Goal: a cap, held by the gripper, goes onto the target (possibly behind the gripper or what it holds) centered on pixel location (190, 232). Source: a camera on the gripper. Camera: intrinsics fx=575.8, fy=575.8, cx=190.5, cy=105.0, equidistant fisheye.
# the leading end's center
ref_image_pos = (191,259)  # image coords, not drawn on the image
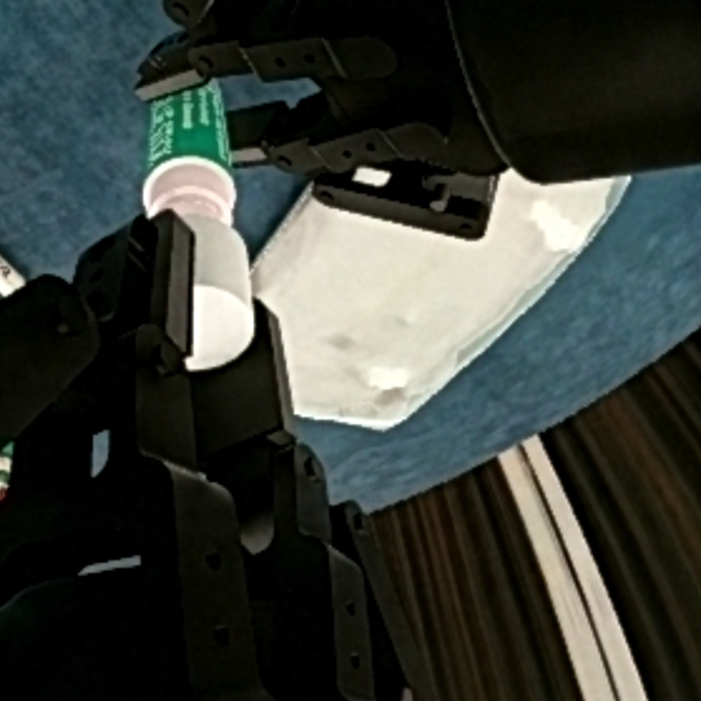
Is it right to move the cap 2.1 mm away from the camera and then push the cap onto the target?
Yes. It's already straight, so go ahead.
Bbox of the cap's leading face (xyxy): [135, 213, 246, 299]
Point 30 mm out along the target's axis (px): (191,315)
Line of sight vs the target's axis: 37.2°
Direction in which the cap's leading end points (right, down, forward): [0.00, -0.40, 0.92]
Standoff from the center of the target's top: 13.2 mm
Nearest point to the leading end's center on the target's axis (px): (190,265)
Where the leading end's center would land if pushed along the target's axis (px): (190,226)
